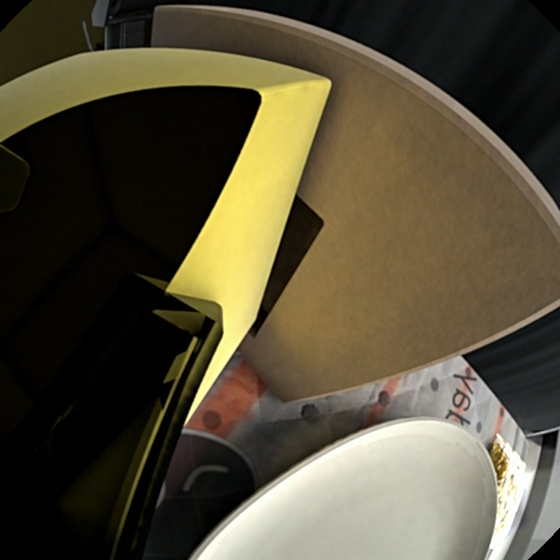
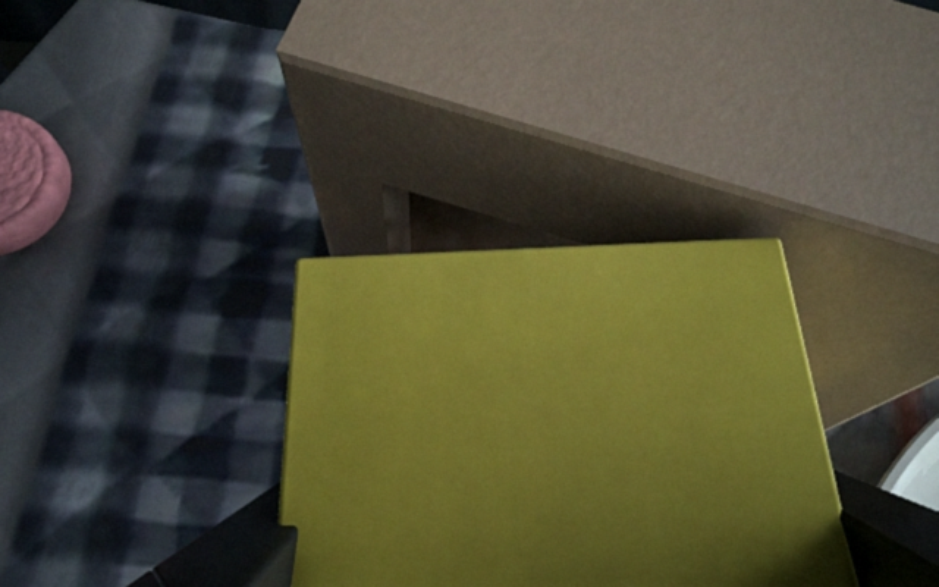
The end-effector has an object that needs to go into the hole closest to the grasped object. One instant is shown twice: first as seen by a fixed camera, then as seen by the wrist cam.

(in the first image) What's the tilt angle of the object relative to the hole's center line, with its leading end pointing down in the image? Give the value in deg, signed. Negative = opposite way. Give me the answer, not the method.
-12.7
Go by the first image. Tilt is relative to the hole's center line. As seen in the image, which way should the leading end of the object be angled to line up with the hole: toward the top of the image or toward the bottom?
bottom
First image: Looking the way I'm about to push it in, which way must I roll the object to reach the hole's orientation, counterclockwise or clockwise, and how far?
Clockwise, 5.1°.
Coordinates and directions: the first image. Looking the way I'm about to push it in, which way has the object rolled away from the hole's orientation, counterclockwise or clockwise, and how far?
Counterclockwise, 5.1°.
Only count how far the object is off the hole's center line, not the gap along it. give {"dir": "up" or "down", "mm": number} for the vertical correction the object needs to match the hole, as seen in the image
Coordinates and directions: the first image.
{"dir": "down", "mm": 13}
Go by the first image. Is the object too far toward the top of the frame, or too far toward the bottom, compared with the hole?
Too far toward the top
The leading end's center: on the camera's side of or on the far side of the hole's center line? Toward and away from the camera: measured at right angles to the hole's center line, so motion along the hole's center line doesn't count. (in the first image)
camera's side
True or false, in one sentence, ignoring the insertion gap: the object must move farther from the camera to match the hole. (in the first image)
True, it must move farther from the camera.
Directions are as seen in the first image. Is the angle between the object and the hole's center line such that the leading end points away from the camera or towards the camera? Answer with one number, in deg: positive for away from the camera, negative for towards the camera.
14.8
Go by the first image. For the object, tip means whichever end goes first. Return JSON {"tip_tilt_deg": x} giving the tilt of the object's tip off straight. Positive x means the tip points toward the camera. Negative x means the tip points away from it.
{"tip_tilt_deg": -14.8}
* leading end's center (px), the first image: (163, 187)
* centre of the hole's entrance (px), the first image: (207, 224)
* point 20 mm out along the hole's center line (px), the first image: (144, 256)
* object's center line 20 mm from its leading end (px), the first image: (91, 242)
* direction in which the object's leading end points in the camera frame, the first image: [0.45, -0.67, 0.59]
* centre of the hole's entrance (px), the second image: (546, 316)
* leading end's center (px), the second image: (528, 337)
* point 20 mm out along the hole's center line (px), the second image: (515, 420)
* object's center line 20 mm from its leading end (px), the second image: (537, 467)
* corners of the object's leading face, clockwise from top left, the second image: (294, 256), (781, 234), (678, 388), (368, 401)
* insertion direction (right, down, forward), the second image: [0.30, -0.88, 0.38]
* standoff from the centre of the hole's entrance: 11 mm
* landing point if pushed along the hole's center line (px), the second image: (547, 273)
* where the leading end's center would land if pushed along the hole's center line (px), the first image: (206, 171)
